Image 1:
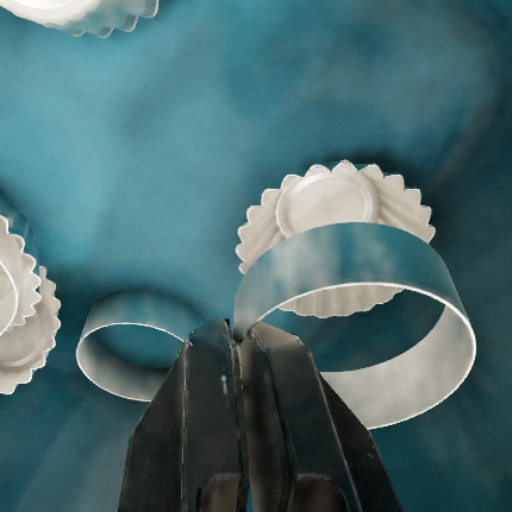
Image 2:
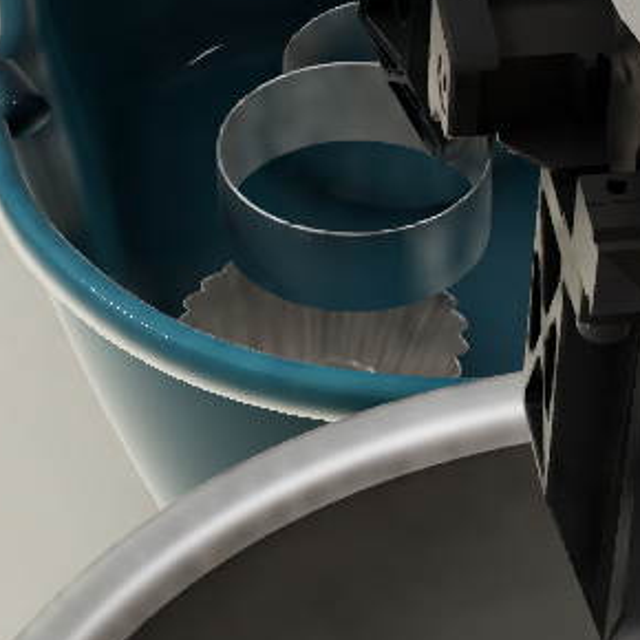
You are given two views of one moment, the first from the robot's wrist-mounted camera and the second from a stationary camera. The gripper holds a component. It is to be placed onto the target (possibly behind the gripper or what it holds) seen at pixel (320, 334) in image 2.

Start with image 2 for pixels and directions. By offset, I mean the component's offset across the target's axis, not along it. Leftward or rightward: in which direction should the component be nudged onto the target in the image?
Leftward

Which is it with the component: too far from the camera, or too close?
Too close to the camera, 4.4 mm.
